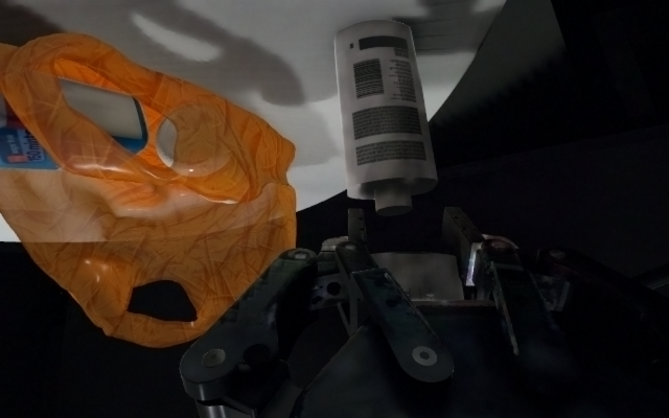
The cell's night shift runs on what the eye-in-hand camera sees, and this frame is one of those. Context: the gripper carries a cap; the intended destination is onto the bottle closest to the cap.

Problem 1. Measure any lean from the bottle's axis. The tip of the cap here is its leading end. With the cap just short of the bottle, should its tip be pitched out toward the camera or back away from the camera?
Out toward the camera
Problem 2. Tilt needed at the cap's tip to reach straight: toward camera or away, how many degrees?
Toward, 9°
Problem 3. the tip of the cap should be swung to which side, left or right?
left
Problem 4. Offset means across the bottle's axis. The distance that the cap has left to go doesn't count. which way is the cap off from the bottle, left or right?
right
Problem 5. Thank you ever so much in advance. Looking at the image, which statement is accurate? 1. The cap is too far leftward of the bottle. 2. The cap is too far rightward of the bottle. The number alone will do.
2
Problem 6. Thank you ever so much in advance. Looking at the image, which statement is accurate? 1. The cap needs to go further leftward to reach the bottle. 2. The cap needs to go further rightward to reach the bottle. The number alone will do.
1
